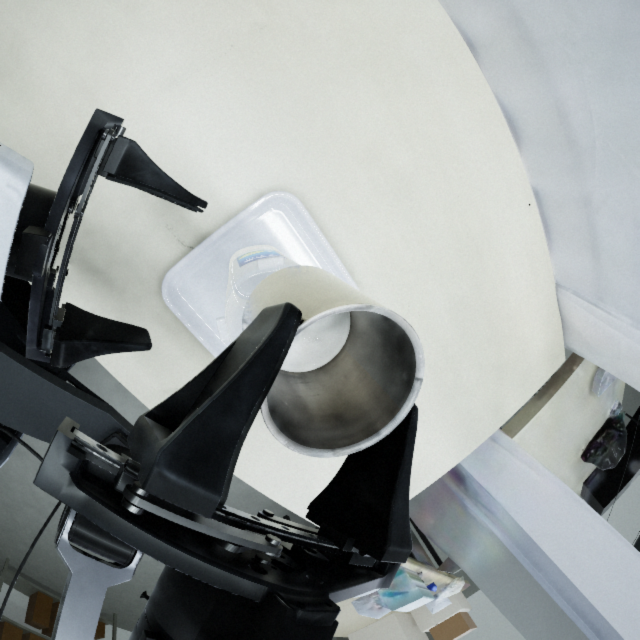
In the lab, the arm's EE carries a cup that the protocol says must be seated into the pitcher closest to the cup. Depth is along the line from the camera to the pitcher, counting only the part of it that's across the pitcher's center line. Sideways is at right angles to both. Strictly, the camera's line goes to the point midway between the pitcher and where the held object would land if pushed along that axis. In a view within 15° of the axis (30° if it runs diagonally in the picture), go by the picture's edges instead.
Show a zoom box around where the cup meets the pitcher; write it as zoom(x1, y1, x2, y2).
zoom(140, 170, 430, 460)
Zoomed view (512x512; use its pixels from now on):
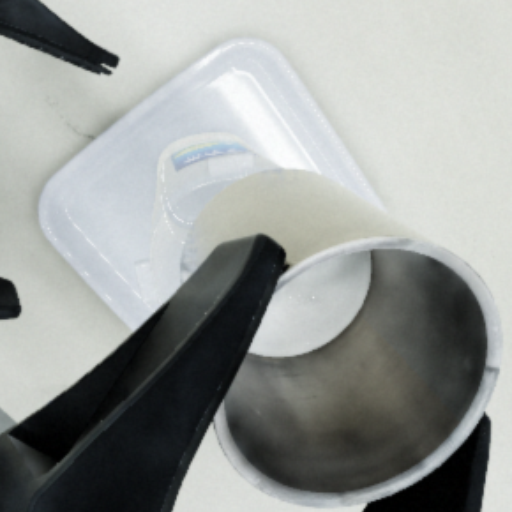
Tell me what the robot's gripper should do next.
Shift the cup 9.8 mm left and 6.9 mm away from the camera. Then push it straight in.
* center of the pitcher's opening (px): [251, 269]
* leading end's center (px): [281, 268]
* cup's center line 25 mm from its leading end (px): [301, 296]
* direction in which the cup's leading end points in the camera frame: [-0.30, -0.33, 0.90]
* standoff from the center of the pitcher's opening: 29.4 mm
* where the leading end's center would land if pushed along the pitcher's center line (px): [264, 242]
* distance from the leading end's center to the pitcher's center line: 12.0 mm
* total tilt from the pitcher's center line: 1°
